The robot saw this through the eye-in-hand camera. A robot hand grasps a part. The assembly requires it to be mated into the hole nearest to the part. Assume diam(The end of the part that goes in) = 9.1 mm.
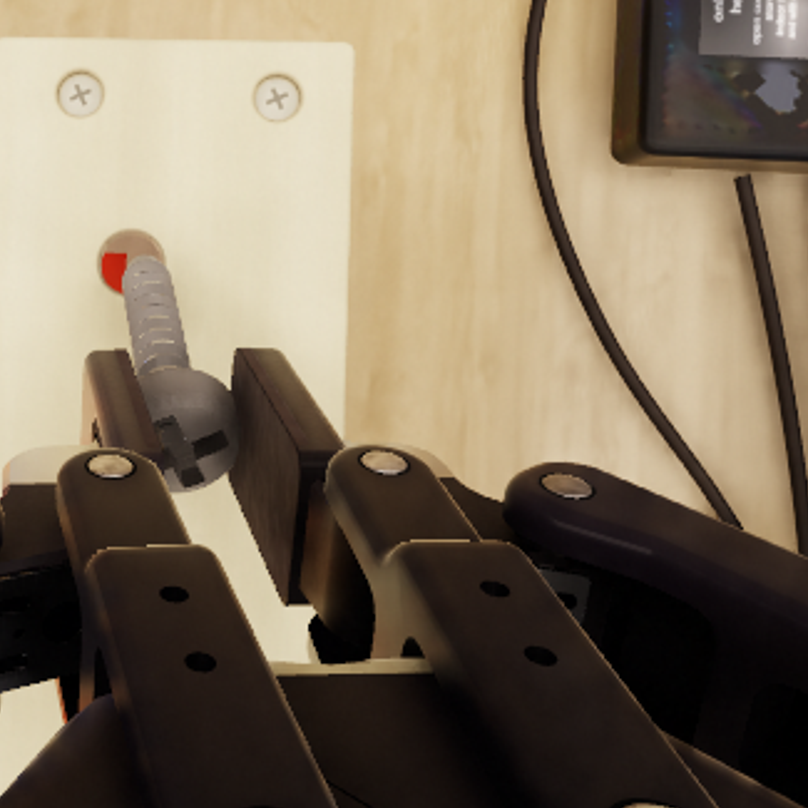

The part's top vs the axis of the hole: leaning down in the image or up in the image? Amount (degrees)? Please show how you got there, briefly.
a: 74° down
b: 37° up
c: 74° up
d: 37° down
Lower end at (143, 267)
50 mm back along its center line: (179, 453)
If it were straight, that would be at (141, 244)
The difference has a component of 209.3 px down in the image
At about 6.95 px/mm, that's 209.3 / 6.95 = 30.1 mm
Its top leans asin(30.1 / 50) = 37° that way, so its lower end points up in the image
Answer: d
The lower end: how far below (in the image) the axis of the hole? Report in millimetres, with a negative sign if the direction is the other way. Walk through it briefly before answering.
Lower end at (143, 267), hole at (131, 263)
Gap along the axis ≈ 6.6 mm
Pushed straight in, it lands at (144, 269)
Its miss has a component of 6.8 px down in the image
Scale that way ≈ 5.25 px/mm
Offset = 6.8 / 5.25 = 1.3 mm
Answer: +1.3
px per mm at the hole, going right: 5.3
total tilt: 38°
